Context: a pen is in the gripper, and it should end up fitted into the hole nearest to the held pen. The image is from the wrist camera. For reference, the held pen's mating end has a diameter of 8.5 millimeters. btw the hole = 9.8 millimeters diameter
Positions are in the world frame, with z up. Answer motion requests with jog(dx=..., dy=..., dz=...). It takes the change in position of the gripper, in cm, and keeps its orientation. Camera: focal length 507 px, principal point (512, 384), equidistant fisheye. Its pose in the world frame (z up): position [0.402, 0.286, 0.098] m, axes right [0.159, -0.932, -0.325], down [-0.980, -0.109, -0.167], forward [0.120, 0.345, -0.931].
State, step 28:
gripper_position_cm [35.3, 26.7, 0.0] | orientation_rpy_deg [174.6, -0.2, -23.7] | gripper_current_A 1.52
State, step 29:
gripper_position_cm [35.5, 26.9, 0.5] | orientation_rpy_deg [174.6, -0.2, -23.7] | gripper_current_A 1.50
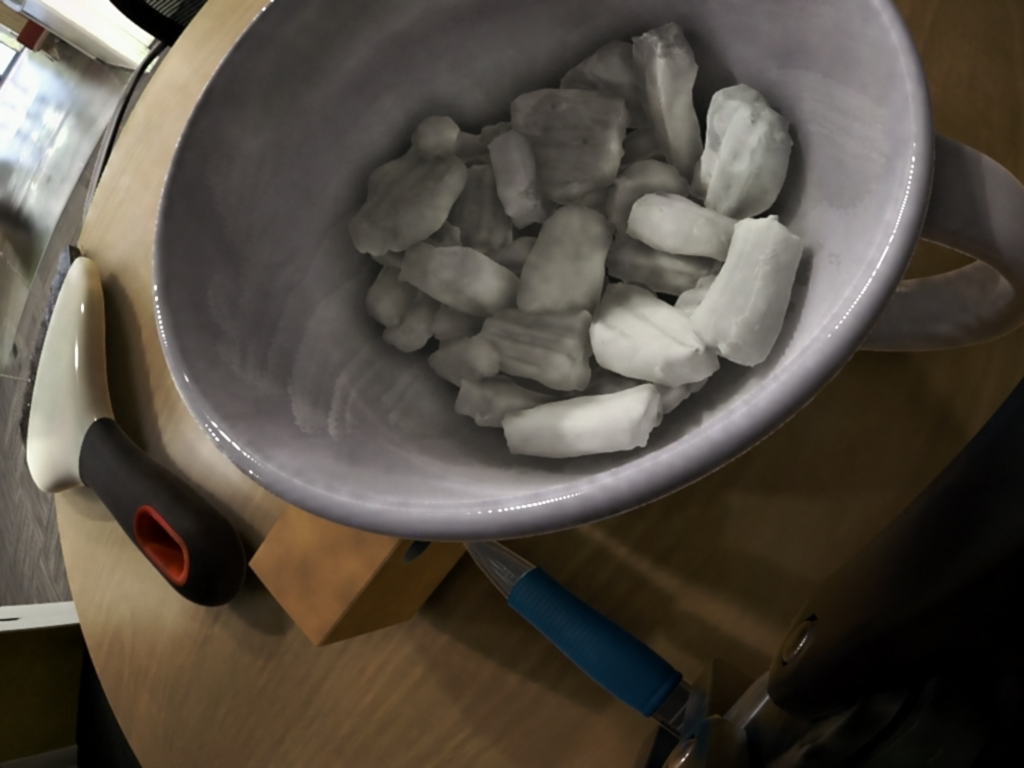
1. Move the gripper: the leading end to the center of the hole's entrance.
jog(dx=-0.3, dy=0.8, dz=0.8)
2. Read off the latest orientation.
[174.6, -0.2, -23.7]
